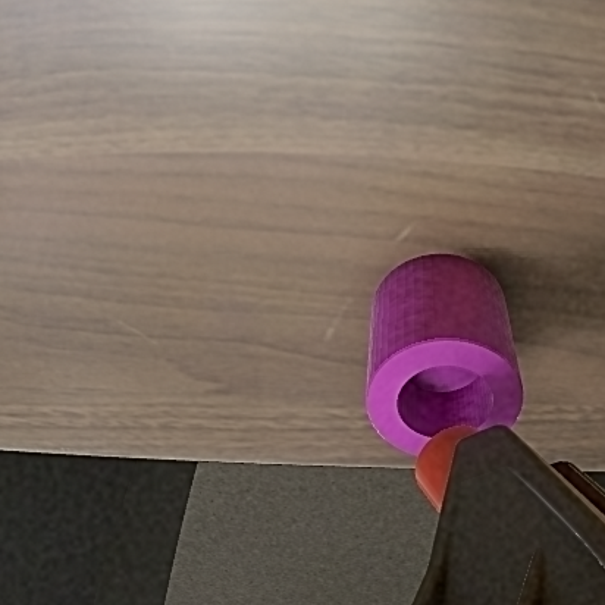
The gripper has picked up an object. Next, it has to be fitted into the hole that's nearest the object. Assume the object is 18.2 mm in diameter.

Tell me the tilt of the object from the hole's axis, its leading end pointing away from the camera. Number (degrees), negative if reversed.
11
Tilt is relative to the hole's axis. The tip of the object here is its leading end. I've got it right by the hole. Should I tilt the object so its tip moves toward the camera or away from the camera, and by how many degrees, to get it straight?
Tip toward the camera, 11°
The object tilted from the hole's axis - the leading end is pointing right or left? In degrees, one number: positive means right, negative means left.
-21
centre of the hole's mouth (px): [445, 403]
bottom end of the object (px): [453, 461]
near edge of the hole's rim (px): [442, 365]
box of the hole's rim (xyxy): [396, 365, 493, 438]
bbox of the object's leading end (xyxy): [414, 424, 490, 496]
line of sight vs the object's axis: 40°
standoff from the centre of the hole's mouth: 19.0 mm
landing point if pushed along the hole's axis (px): [448, 404]
